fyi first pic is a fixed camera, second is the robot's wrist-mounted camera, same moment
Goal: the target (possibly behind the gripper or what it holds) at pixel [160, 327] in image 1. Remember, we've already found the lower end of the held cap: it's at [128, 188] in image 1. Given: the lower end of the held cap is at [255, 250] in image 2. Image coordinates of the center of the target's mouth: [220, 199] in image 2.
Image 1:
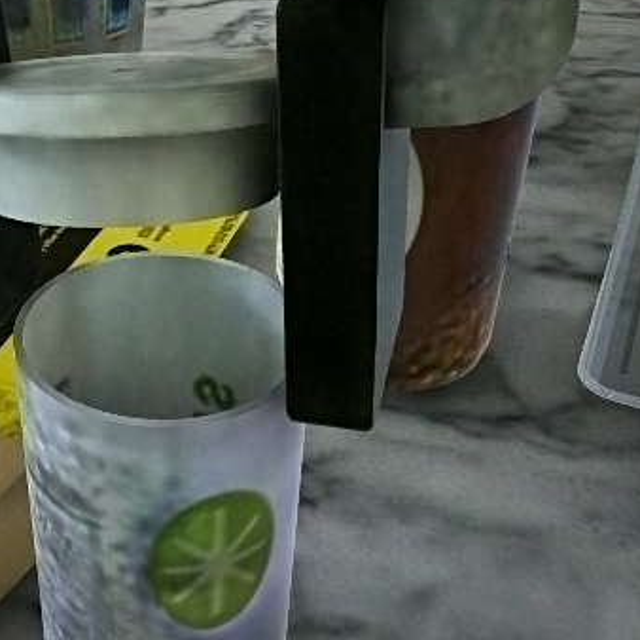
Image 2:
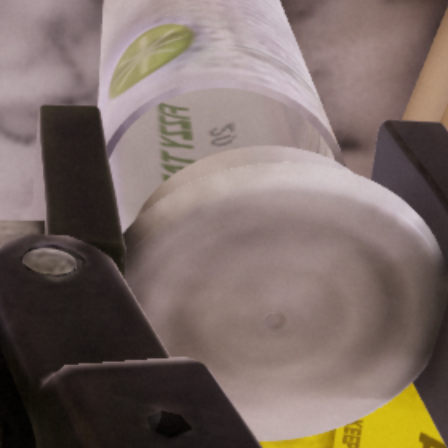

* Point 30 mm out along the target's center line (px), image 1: [158, 38]
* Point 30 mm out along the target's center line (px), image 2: [240, 323]
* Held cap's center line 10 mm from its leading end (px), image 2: [272, 314]
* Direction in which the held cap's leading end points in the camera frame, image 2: [0.04, -0.50, 0.87]
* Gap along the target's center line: 16 mm
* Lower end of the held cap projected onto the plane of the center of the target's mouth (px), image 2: [243, 190]
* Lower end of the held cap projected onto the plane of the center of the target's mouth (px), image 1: [131, 329]

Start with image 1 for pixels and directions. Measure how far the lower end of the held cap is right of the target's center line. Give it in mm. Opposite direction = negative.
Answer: -3

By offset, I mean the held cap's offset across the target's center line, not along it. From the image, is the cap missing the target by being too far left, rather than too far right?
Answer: Yes

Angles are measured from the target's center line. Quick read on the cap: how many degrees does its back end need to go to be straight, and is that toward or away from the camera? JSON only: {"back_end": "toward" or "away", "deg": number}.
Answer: {"back_end": "toward", "deg": 14.6}

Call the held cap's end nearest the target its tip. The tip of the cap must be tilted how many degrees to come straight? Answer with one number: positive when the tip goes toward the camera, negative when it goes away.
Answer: -14.6°

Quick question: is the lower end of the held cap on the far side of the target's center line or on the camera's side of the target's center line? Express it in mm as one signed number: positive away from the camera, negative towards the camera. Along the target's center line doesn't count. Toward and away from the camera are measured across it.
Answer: 0

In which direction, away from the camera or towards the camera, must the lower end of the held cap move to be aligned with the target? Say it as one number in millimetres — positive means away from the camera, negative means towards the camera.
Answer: 0
